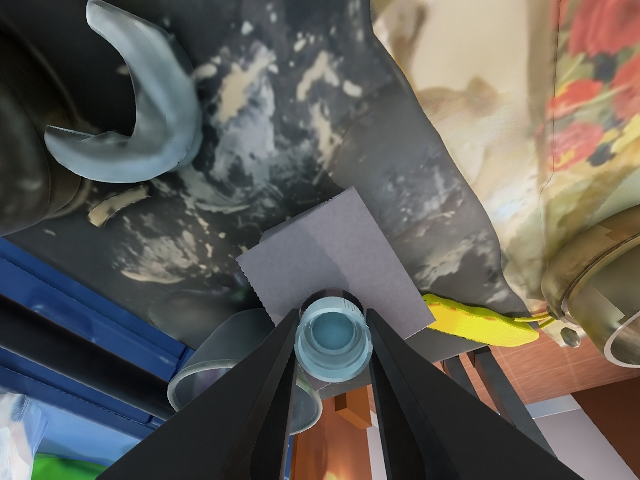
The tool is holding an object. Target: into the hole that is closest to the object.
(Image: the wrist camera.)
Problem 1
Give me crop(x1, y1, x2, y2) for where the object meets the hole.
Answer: crop(260, 250, 390, 380)
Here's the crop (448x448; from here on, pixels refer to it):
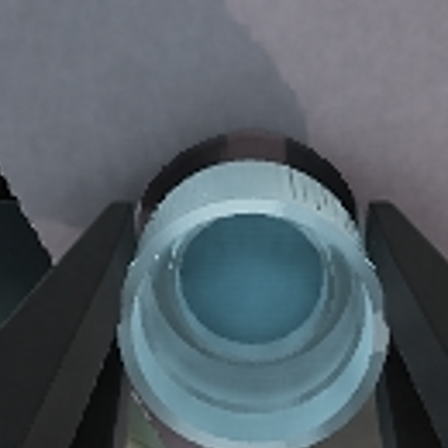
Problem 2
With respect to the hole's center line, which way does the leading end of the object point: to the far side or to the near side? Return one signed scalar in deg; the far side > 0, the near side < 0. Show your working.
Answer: If it were straight, the object would be seen about 20° from end-on
It's seen about 26° from end-on
Its tail end leans 26 - 20 = 6° to the far side, so its leading end points to the near side
=> -6
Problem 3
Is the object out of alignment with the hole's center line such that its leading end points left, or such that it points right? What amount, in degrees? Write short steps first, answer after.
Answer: Leading end at (250, 265)
10 mm back along its center line: (251, 303)
If it were straight, that would be at (252, 295)
The difference has a component of 0.9 px left
At about 8.13 px/mm, that's 0.9 / 8.13 = 0.1 mm
Its tail end leans asin(0.1 / 10) = 1° that way, so its leading end points right
=> 1° right
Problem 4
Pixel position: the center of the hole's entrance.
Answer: (248, 250)
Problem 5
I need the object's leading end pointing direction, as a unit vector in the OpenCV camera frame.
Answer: [0.05, -0.10, 0.99]
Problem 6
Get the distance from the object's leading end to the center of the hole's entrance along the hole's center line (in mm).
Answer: 5.4
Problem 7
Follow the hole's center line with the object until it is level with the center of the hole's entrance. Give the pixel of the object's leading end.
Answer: (250, 251)
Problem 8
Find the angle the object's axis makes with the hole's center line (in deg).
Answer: 6
